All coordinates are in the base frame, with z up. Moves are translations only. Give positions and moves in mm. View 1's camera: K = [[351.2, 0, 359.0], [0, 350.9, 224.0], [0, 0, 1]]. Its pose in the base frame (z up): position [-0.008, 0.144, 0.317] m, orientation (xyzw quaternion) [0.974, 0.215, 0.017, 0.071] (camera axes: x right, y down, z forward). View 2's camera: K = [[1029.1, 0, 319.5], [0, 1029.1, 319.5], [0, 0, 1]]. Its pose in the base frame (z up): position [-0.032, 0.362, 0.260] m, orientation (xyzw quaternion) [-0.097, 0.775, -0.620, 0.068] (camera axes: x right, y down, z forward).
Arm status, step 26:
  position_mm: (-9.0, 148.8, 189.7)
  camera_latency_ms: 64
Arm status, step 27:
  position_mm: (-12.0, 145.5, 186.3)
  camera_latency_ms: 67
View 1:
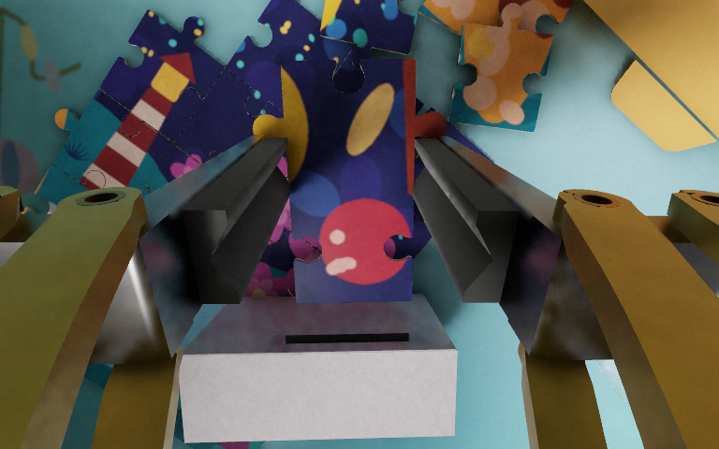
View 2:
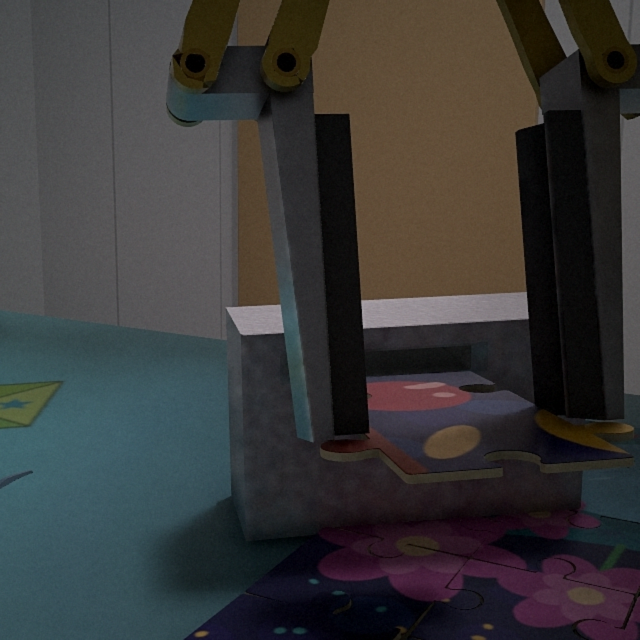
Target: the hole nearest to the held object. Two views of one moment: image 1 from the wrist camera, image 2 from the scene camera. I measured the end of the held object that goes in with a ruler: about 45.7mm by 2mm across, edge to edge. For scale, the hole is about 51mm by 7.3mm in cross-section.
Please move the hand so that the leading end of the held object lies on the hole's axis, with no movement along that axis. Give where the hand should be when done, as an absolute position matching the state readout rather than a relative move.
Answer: (-14.6, 144.3, 186.6)

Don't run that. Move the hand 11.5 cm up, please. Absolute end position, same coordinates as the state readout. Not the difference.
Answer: (-12.0, 145.5, 301.3)
